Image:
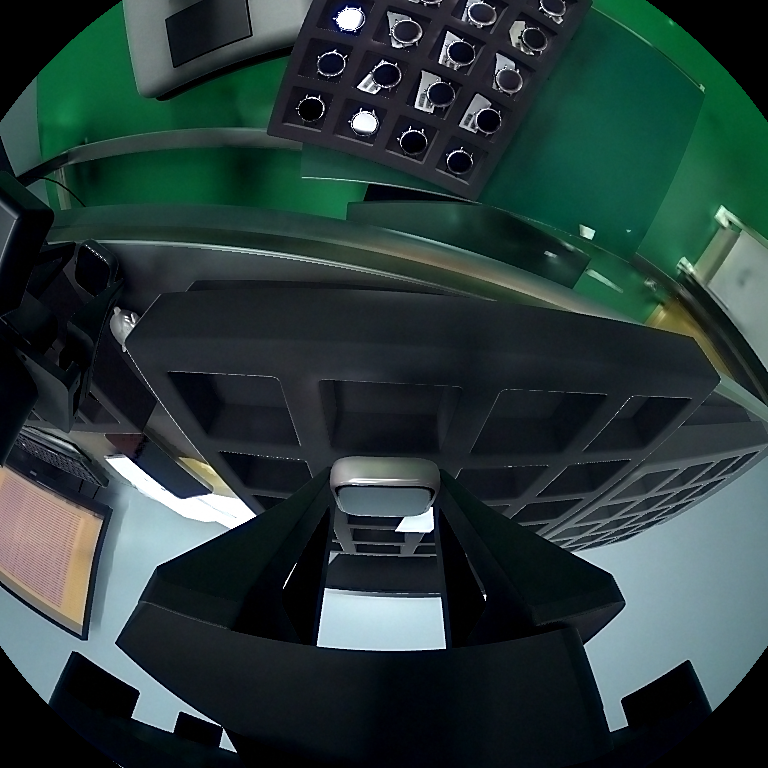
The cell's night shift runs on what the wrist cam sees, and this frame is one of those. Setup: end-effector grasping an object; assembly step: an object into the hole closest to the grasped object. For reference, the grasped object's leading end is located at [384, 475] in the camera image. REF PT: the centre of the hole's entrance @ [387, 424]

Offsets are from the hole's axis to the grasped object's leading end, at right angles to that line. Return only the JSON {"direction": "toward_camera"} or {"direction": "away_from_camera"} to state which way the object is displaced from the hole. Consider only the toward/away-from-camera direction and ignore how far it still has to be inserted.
{"direction": "toward_camera"}
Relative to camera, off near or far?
Near
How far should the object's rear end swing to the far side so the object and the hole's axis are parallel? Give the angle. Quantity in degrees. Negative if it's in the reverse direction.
-3
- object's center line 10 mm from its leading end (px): [384, 500]
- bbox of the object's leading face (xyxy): [335, 451, 436, 492]
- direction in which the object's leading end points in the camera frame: [0.02, -0.79, 0.61]
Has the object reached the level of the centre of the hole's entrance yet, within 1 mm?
no
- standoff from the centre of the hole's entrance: 3.3 cm
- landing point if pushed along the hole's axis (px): [387, 405]
